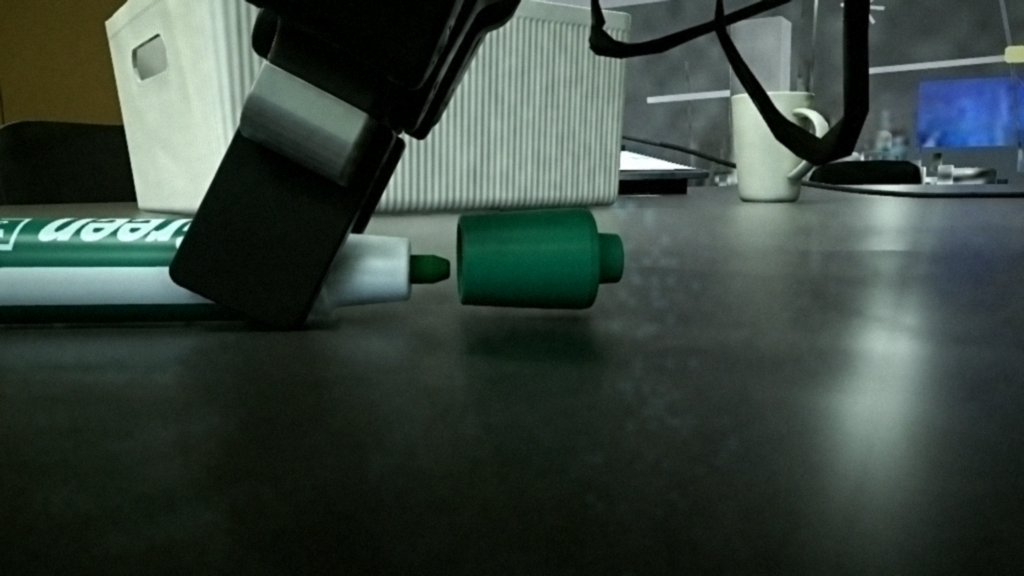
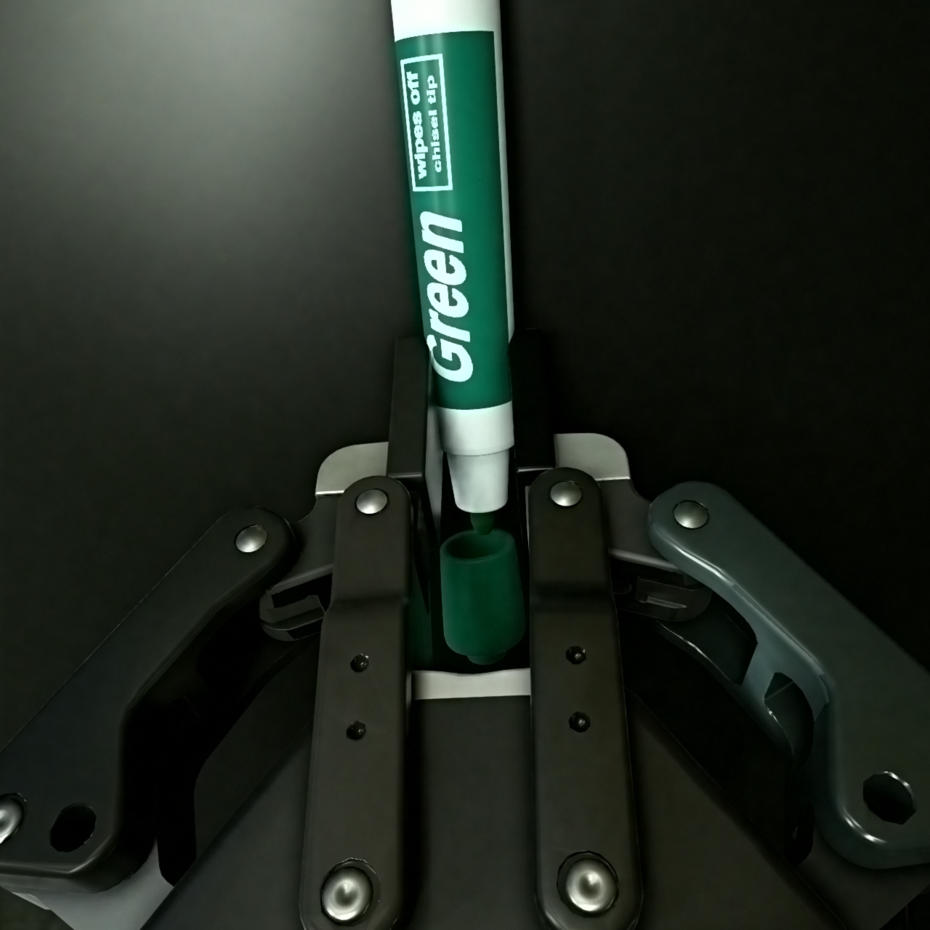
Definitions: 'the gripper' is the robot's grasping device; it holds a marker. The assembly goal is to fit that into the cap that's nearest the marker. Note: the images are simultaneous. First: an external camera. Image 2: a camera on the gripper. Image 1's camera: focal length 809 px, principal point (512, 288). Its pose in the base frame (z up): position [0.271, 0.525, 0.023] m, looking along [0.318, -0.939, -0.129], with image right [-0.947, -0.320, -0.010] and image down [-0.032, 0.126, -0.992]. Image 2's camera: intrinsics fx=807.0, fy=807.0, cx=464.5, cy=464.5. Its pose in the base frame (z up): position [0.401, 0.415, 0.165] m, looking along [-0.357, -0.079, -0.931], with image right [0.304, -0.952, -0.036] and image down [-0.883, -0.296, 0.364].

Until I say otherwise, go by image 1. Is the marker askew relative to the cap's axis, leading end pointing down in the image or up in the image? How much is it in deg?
Down, 1°
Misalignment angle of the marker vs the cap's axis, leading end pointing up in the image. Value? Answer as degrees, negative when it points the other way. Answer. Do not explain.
-1
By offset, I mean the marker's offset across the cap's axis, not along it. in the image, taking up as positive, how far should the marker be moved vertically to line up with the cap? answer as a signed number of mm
+1.6 mm
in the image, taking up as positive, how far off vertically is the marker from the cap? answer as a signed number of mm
-1.6 mm
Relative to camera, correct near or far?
Near
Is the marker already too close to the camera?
No
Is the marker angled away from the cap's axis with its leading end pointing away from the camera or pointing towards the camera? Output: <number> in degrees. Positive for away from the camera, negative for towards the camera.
-4
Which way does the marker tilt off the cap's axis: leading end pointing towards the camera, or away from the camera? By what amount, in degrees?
Towards, 4°
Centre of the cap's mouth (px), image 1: (460, 259)
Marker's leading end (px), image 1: (450, 269)
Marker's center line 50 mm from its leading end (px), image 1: (161, 270)
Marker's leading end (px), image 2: (483, 532)
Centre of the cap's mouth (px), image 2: (476, 544)
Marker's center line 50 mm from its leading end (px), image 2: (466, 299)
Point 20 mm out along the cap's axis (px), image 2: (463, 457)
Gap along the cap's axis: 1.7 mm
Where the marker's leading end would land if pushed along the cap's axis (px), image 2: (484, 539)
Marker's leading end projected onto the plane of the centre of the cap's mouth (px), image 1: (459, 268)
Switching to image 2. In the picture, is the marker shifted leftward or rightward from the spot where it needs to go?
It's shifted rightward.
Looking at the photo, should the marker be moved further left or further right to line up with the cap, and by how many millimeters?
Further left, 1.8 mm
